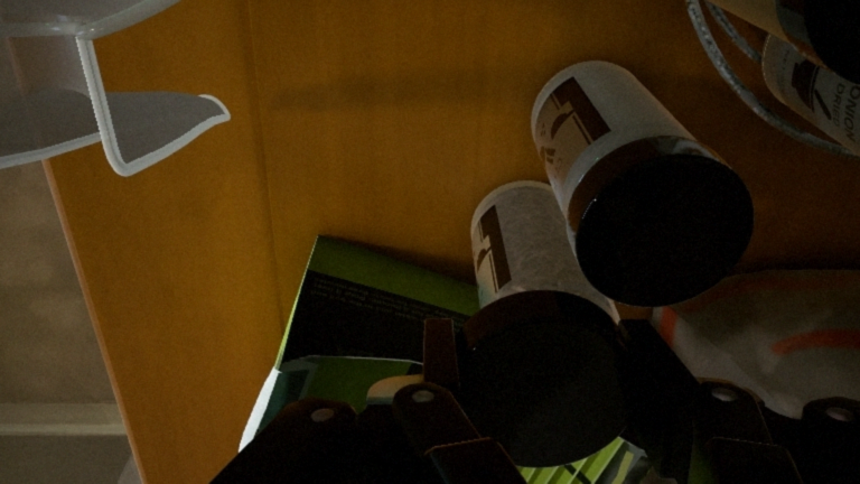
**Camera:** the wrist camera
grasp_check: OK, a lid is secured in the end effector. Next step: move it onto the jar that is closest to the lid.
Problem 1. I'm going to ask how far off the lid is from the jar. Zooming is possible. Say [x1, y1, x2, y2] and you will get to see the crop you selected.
[310, 44, 750, 484]
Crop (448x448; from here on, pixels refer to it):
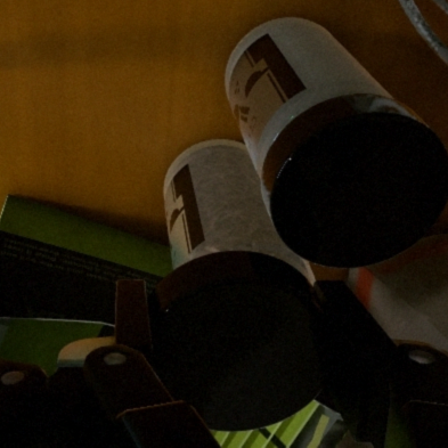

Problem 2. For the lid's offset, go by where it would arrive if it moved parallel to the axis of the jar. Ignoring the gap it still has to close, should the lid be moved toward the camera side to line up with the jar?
No

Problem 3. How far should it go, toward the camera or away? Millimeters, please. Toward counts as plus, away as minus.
-21 mm

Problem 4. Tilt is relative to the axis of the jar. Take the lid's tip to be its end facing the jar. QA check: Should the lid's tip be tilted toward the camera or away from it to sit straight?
The tip should be tilted 4° toward the camera.

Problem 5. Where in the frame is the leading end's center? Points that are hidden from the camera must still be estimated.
[230, 328]

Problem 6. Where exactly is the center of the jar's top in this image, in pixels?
[248, 301]

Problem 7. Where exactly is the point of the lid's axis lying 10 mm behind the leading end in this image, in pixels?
[236, 354]

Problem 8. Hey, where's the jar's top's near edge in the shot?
[235, 247]

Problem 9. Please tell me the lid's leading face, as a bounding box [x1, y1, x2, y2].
[139, 249, 322, 397]

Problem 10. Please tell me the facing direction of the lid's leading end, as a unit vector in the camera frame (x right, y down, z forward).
[0.01, -0.45, 0.89]

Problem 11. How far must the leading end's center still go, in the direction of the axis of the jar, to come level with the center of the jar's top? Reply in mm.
33 mm

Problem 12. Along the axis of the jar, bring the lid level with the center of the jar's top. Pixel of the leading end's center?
[213, 251]

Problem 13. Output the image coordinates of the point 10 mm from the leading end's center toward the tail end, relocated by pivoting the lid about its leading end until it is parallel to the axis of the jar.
[237, 356]
